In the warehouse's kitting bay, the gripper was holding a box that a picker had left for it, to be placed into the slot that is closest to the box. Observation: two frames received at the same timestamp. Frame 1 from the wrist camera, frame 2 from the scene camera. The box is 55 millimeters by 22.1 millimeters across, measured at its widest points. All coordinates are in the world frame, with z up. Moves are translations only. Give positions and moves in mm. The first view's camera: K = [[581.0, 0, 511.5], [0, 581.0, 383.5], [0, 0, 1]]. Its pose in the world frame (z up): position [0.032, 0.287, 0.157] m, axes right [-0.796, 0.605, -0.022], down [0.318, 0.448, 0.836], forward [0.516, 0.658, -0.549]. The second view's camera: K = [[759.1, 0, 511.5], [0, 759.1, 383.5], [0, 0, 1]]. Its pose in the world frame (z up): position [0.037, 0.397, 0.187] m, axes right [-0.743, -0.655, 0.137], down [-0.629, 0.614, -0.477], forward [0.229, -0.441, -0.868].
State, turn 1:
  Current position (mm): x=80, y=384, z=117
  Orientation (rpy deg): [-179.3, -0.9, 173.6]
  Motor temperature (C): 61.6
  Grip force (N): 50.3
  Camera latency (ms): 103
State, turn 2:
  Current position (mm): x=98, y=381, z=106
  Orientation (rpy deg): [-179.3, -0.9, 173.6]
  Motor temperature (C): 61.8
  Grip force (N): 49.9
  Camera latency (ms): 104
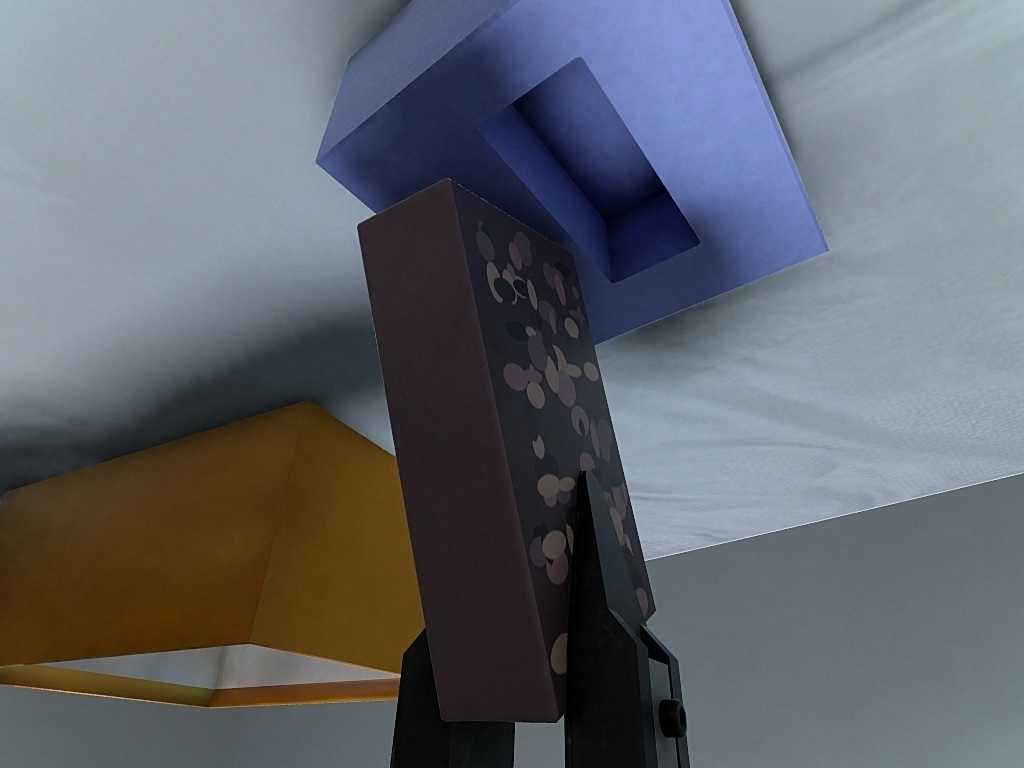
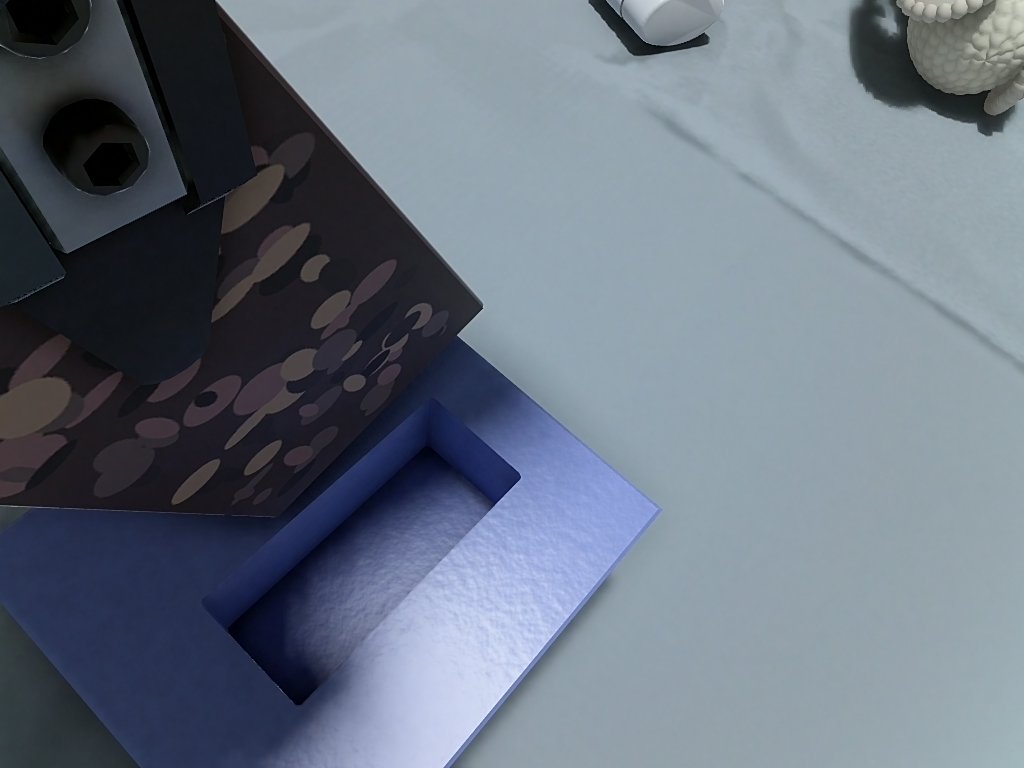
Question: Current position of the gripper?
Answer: x=98, y=381, z=106
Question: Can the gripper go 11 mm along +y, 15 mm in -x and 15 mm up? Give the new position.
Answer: x=83, y=392, z=121
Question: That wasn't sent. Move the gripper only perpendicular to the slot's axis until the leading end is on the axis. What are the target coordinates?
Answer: x=75, y=396, z=106
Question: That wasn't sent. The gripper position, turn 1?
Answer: x=80, y=384, z=117
